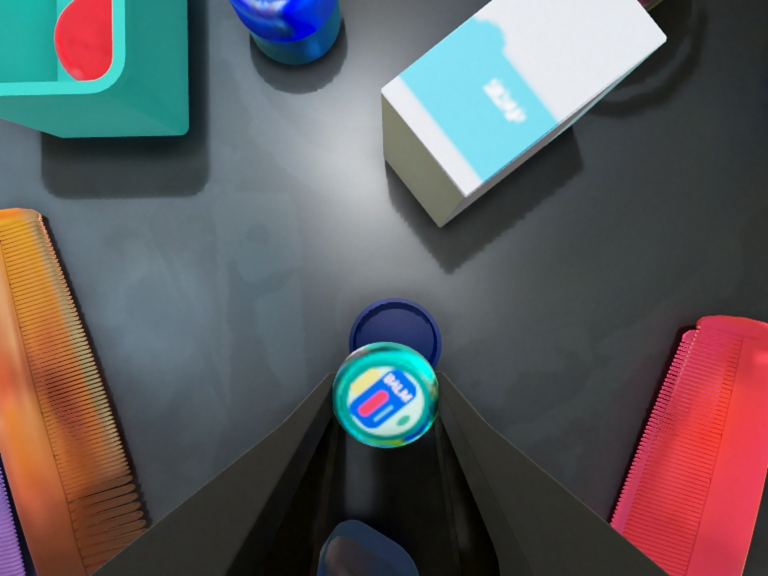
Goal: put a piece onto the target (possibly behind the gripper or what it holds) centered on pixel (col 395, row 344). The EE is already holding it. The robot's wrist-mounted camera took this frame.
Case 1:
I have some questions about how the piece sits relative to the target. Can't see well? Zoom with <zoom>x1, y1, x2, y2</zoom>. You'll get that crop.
<zoom>310, 260, 580, 530</zoom>
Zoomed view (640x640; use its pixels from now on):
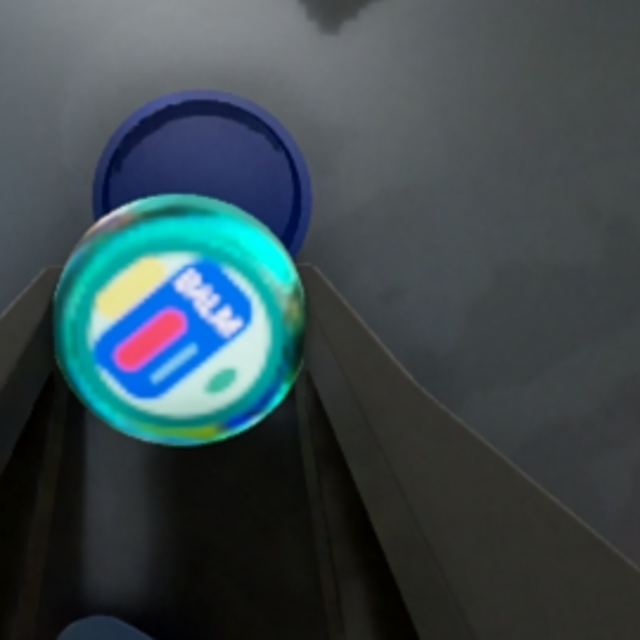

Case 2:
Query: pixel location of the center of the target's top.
(201, 199)

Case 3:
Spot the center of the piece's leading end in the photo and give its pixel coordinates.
(179, 311)

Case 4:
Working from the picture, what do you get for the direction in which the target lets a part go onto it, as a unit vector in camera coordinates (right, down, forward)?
[0.01, 0.00, 1.00]

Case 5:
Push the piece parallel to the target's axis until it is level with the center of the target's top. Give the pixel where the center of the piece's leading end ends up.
(180, 294)

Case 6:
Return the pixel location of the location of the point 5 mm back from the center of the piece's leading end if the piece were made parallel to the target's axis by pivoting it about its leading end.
(179, 323)

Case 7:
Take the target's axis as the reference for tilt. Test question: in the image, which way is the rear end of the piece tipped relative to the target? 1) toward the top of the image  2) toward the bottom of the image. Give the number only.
2

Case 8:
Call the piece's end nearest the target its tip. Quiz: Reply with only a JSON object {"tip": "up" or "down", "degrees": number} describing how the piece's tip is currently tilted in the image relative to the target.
{"tip": "up", "degrees": 11}

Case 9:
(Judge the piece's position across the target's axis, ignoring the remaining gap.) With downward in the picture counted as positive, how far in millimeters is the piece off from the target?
+15 mm

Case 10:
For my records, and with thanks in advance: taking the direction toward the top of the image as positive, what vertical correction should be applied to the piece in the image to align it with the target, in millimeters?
+15 mm

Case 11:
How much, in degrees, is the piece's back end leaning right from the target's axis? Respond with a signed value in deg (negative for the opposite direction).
0
